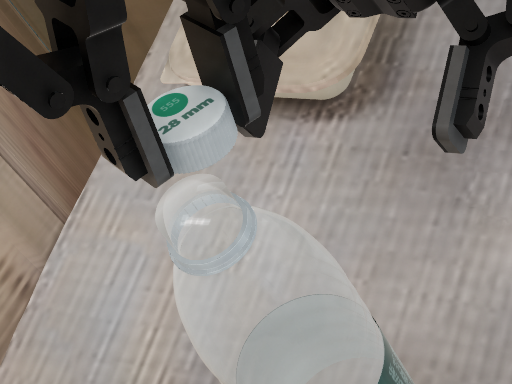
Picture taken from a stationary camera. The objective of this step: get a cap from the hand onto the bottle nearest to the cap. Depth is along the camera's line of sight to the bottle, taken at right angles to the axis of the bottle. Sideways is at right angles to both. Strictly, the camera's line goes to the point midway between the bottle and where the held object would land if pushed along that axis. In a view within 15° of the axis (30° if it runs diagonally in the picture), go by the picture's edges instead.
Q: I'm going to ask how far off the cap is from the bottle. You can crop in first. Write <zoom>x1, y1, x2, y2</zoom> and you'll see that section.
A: <zoom>90, 30, 330, 270</zoom>
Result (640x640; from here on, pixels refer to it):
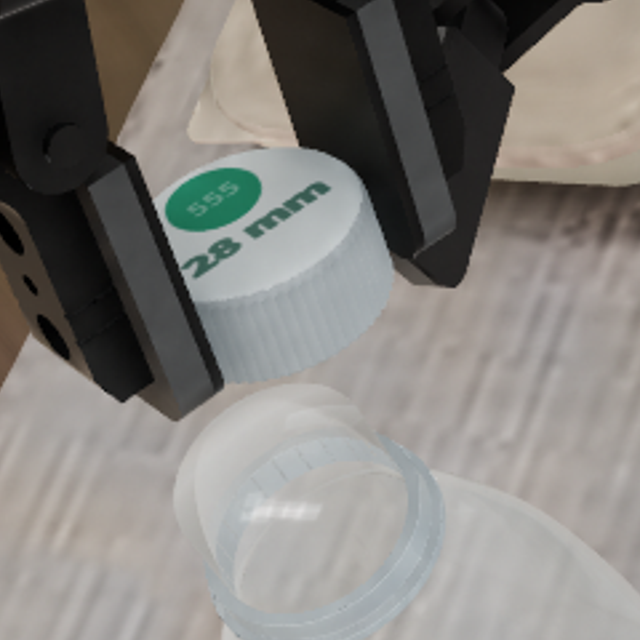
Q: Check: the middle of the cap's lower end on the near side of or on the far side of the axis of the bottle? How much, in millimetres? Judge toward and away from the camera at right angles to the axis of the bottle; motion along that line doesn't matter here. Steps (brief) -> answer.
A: Leading end at (274, 301), bottle at (270, 470)
Gap along the axis ≈ 5.7 mm
Pushed straight on, it lands at (292, 328)
Its miss has a component of 101.7 px to the far side
Scale that way ≈ 5.79 px/mm
Offset = 101.7 / 5.79 = 17.6 mm
Answer: far side, 17.6 mm
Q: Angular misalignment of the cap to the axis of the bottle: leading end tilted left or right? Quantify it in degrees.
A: left, 12 degrees
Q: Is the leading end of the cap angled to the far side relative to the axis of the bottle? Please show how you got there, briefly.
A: Leading end at (274, 301)
10 mm back along its center line: (251, 239)
If it were straight, that would be at (240, 252)
The difference has a component of 6.0 px to the far side
At about 5.61 px/mm, that's 6.0 / 5.61 = 1.1 mm
Its top leans asin(1.1 / 10) = 6° that way, so its leading end points to the near side
Answer: no
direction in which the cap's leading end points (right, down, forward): [0.24, 0.73, 0.64]
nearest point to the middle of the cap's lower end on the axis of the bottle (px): (250, 443)
